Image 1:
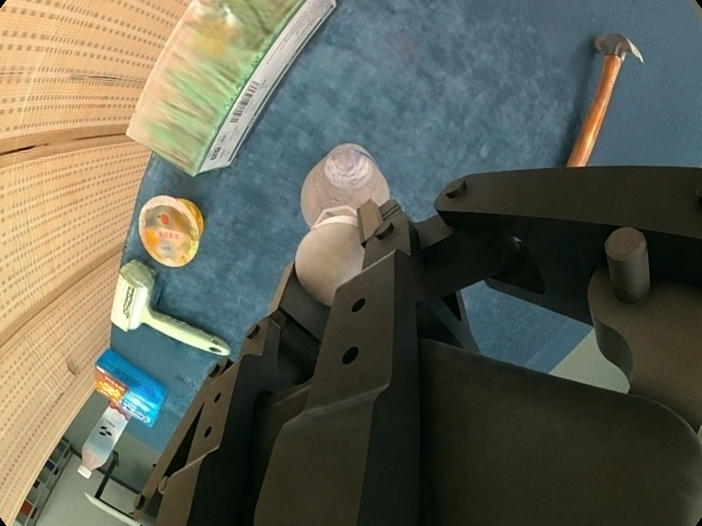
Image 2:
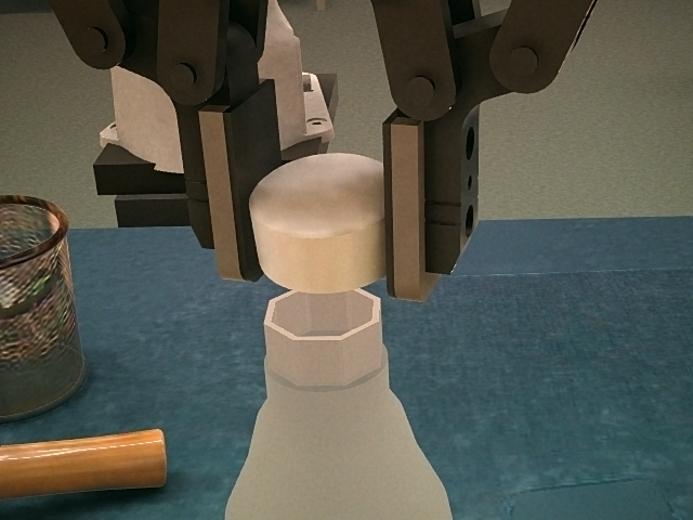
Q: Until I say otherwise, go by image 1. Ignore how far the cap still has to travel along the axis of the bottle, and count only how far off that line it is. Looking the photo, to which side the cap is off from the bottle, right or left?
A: Right
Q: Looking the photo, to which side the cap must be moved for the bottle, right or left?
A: Left
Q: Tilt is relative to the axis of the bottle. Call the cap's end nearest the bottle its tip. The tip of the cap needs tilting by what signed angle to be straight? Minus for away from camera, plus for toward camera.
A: +6°
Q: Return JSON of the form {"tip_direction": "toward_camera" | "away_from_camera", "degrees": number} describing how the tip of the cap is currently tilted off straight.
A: {"tip_direction": "away_from_camera", "degrees": 6}
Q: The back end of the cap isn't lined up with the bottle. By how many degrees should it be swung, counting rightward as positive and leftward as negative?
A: +7°
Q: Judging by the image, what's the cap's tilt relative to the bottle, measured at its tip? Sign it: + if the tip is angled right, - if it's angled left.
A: 7°
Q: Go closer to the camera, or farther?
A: Closer.
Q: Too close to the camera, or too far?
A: Too far.
